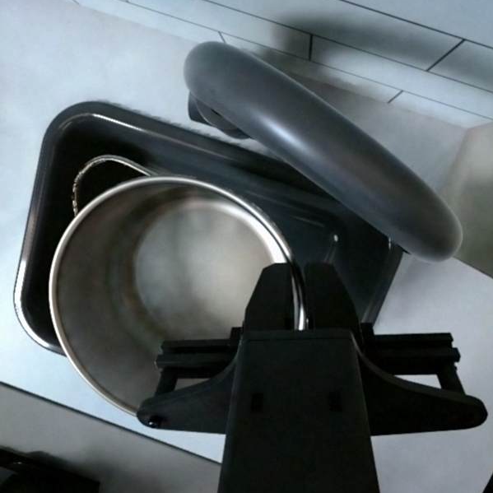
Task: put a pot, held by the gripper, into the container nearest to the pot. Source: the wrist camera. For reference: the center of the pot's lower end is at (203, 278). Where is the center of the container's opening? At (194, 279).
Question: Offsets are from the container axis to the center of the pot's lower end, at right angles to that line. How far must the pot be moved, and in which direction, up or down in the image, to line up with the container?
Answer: 8.3 mm down
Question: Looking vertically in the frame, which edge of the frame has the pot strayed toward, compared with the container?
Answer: The top edge
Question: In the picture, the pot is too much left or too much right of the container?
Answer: Too much right
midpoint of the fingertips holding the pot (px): (299, 279)
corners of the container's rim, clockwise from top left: (60, 103), (406, 219), (315, 439), (15, 329)
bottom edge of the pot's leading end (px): (206, 353)
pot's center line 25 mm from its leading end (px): (191, 291)
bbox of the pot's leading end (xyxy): [126, 197, 284, 353]
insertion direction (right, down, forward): [0.10, -0.18, 0.98]
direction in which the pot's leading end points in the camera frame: [0.11, -0.19, 0.97]
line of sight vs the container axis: 22.4°
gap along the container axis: 26.5 mm
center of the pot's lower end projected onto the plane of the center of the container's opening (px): (214, 267)
